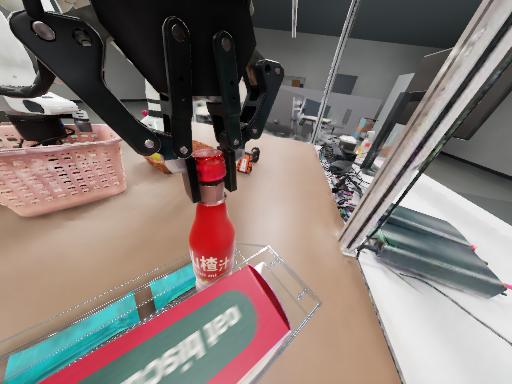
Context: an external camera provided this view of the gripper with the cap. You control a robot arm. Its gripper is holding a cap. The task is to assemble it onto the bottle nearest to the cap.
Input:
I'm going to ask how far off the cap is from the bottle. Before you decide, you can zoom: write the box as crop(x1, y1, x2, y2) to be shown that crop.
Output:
crop(170, 120, 270, 220)
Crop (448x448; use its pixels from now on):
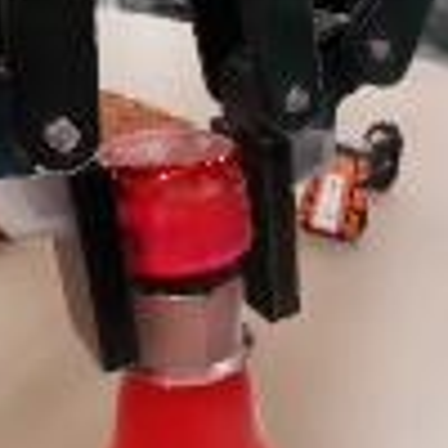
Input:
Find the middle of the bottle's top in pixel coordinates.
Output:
(182, 266)
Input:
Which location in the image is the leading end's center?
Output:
(179, 243)
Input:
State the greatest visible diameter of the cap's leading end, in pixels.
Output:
150 px
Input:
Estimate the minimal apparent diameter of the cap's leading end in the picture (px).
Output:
60 px
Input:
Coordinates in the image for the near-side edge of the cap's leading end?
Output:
(179, 275)
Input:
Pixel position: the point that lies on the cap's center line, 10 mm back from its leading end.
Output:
(171, 194)
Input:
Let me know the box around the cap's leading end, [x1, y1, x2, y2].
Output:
[102, 215, 252, 276]
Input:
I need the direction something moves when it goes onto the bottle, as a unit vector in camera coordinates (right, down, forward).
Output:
[-0.13, 0.83, 0.54]
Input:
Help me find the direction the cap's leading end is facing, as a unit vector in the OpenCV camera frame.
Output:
[-0.02, 0.85, 0.52]
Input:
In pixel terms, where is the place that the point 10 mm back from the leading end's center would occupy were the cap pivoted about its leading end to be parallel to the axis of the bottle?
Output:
(177, 195)
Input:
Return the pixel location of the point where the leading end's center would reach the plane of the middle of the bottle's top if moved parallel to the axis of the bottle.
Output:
(179, 262)
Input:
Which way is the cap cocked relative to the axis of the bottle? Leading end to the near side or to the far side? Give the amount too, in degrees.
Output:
near side, 3.2 degrees
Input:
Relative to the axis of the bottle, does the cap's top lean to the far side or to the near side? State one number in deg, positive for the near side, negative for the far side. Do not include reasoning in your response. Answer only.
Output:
-3.2
